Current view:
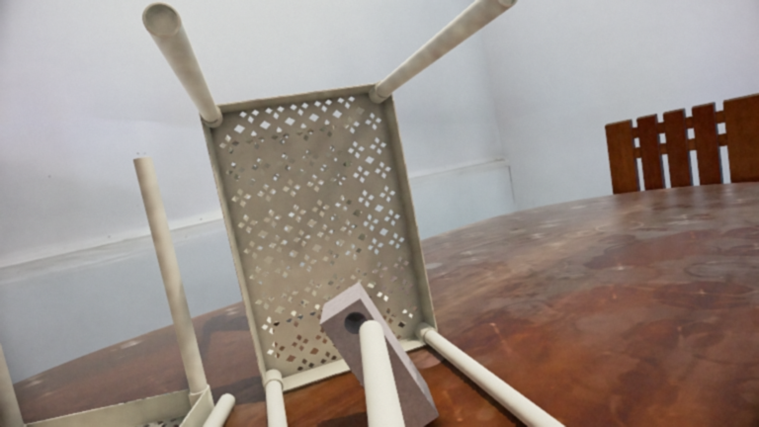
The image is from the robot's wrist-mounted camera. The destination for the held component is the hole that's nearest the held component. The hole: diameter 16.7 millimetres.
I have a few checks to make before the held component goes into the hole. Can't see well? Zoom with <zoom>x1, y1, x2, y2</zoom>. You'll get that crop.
<zoom>320, 270, 440, 390</zoom>
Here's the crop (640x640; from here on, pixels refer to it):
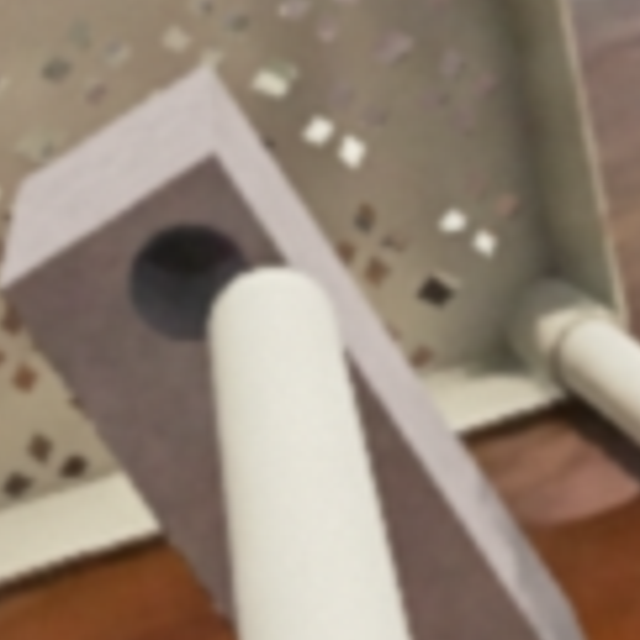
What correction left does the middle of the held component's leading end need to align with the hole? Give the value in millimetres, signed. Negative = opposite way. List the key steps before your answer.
Leading end at (271, 326), hole at (189, 282)
Gap along the axis ≈ 34.7 mm
Pushed straight in, it lands at (260, 239)
Its miss has a component of 73.9 px right
Scale that way ≈ 7.24 px/mm
Offset = 73.9 / 7.24 = 10.2 mm
Answer: 10.2
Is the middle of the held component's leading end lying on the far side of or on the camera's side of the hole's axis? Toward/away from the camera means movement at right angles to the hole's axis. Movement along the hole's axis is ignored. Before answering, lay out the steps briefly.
Leading end at (271, 326), hole at (189, 282)
Gap along the axis ≈ 34.7 mm
Pushed straight in, it lands at (260, 239)
Its miss has a component of 36.6 px towards the camera
Scale that way ≈ 7.01 px/mm
Offset = 36.6 / 7.01 = 5.2 mm
Answer: Camera's side
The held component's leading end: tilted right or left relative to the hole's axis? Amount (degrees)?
Left, 1 degree
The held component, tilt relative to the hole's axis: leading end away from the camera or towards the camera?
Towards
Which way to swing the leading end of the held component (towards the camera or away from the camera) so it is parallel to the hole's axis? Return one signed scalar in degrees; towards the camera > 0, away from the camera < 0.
-5
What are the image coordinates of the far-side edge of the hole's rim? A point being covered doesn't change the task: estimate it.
(194, 341)
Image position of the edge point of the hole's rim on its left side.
(128, 288)
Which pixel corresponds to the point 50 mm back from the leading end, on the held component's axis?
(306, 538)
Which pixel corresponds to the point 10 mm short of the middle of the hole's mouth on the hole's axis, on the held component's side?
(190, 307)
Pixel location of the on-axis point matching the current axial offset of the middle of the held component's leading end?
(192, 375)
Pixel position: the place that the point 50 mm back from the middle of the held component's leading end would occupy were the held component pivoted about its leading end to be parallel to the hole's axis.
(295, 499)
